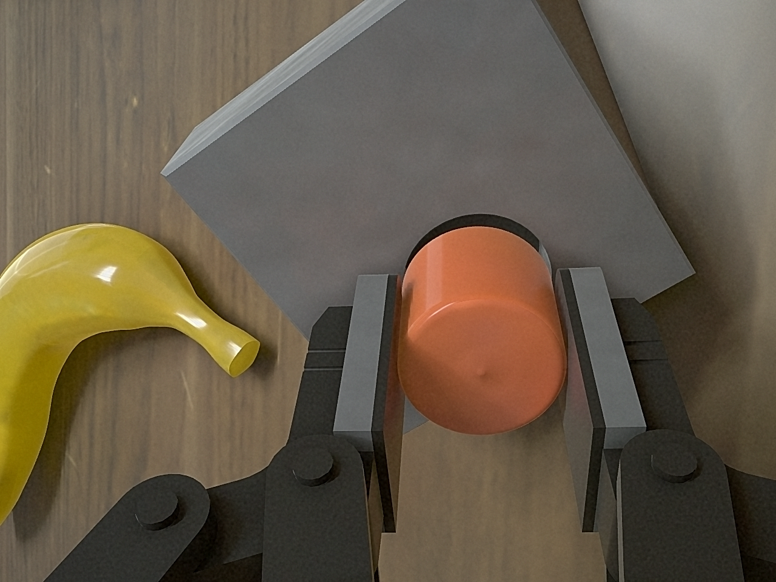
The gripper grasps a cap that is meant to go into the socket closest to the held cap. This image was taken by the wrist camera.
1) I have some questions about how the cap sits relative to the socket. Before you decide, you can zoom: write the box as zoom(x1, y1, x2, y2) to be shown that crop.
zoom(330, 160, 620, 450)
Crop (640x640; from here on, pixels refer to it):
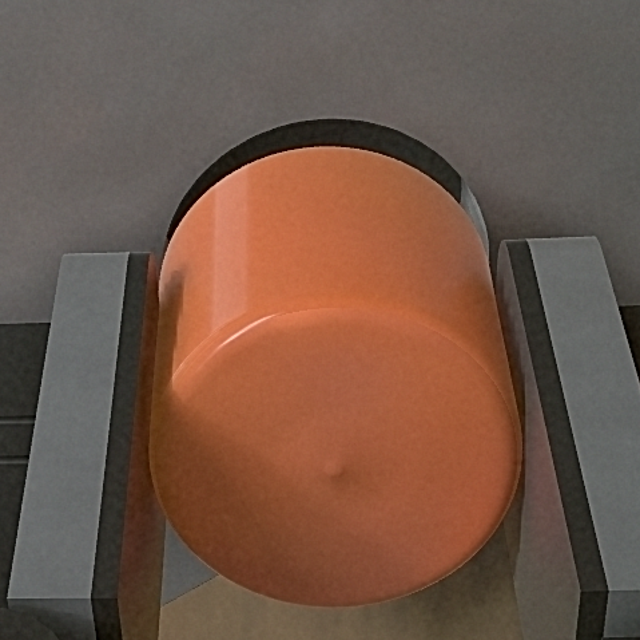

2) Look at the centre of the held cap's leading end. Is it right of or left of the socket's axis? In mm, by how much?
1 mm left

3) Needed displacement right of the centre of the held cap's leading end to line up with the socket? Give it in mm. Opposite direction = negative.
1

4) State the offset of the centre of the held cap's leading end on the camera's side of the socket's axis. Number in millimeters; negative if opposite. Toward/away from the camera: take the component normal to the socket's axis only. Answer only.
2

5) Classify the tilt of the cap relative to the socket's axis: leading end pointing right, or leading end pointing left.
right
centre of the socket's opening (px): [324, 270]
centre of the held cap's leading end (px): [323, 296]
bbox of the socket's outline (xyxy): [162, 119, 488, 408]
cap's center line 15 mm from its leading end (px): [329, 393]
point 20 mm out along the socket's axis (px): [348, 391]
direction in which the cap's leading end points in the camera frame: [0.07, -0.48, 0.88]
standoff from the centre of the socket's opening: 8 mm
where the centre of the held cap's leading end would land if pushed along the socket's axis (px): [315, 253]
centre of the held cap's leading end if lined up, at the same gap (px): [333, 314]
